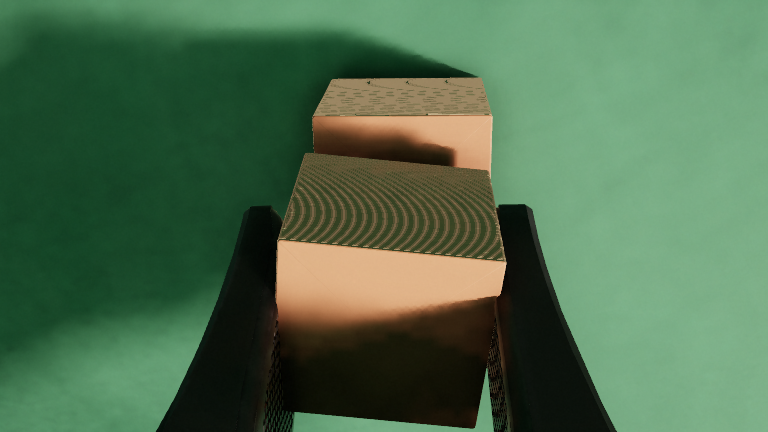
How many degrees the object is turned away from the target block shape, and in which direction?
7° clockwise
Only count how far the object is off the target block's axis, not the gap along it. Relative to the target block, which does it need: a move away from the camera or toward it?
toward
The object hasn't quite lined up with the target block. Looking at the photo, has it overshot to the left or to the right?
It has overshot to the left.
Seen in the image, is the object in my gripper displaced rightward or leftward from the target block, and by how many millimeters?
Leftward, 1.6 mm
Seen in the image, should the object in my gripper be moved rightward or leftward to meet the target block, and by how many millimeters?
Rightward, 1.6 mm
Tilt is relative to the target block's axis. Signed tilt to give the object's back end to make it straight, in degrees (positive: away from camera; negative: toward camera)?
-6°
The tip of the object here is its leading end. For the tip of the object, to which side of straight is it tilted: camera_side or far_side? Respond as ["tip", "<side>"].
["tip", "camera_side"]
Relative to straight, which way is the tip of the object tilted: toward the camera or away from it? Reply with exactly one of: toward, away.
toward
